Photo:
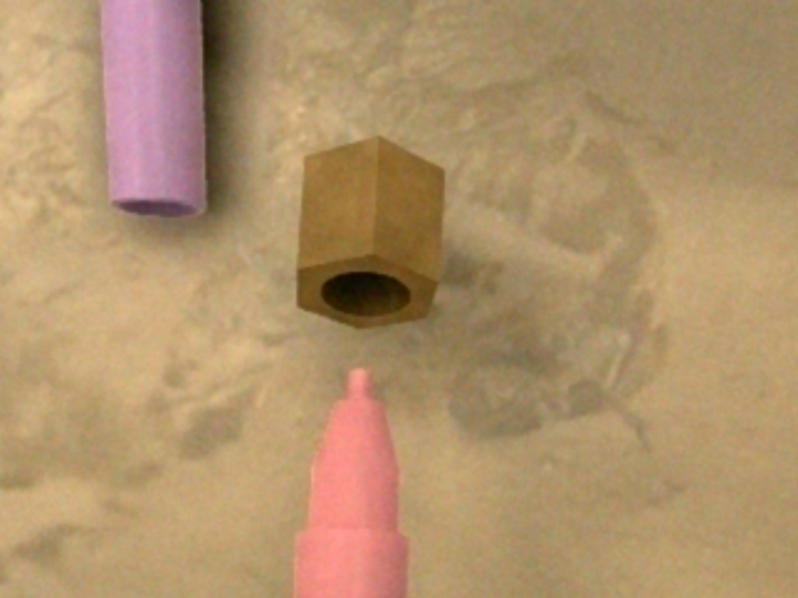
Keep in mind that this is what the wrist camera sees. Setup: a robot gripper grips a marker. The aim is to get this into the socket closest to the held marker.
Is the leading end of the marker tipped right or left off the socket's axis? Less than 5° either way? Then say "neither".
neither

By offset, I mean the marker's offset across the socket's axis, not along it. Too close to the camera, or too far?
Too close.

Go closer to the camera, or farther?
Farther.

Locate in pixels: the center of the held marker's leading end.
(361, 368)

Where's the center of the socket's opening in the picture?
(365, 295)

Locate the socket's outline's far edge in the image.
(364, 316)

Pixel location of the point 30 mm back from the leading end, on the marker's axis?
(353, 532)

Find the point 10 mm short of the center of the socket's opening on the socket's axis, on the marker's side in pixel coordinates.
(362, 345)

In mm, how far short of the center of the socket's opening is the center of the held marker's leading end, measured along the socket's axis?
16.7 mm

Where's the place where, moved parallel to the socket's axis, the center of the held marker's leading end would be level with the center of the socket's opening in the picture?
(365, 282)

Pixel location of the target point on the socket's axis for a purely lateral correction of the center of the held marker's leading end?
(361, 379)

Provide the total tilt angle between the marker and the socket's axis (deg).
2.3°
